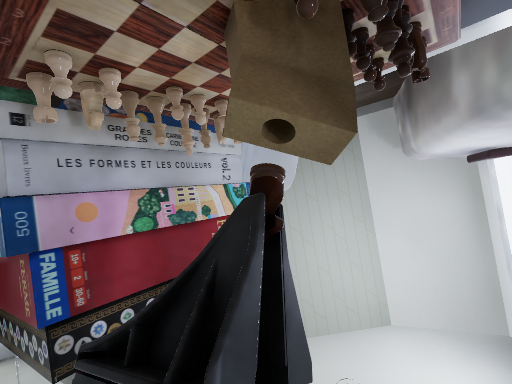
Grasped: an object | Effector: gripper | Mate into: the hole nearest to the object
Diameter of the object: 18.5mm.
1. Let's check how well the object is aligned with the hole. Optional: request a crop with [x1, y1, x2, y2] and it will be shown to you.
[190, 90, 360, 260]
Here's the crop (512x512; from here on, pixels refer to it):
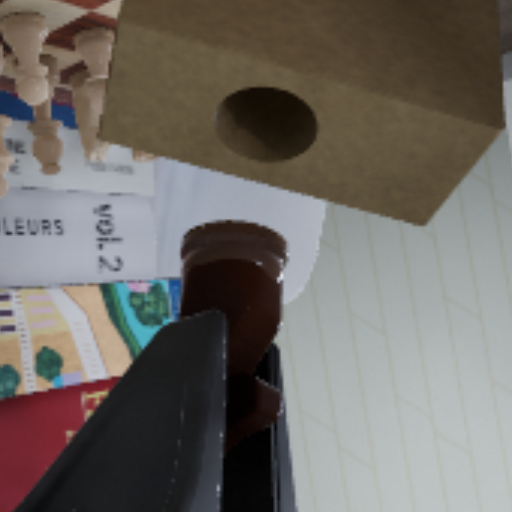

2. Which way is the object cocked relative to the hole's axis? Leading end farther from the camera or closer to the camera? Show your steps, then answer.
Leading end at (234, 246)
20 mm back along its center line: (227, 356)
If it were straight, that would be at (218, 348)
The difference has a component of 7.5 px farther from the camera
At about 2.9 px/mm, that's 7.5 / 2.9 = 2.6 mm
Its rear end leans asin(2.6 / 20) = 7° that way, so its leading end points closer to the camera
So: Closer

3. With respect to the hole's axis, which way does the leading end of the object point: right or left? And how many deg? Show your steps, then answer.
Leading end at (234, 246)
20 mm back along its center line: (227, 356)
If it were straight, that would be at (218, 348)
The difference has a component of 10.2 px right
At about 6.23 px/mm, that's 10.2 / 6.23 = 1.6 mm
Its rear end leans asin(1.6 / 20) = 5° that way, so its leading end points left
So: Left, 5 degrees

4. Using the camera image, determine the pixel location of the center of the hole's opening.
(265, 126)

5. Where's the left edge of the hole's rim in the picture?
(213, 119)

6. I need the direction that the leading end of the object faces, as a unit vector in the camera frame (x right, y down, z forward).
[0.07, -0.92, 0.40]

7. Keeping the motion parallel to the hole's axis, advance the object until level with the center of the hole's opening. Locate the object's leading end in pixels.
(253, 125)

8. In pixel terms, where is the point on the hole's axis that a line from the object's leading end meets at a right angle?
(247, 248)
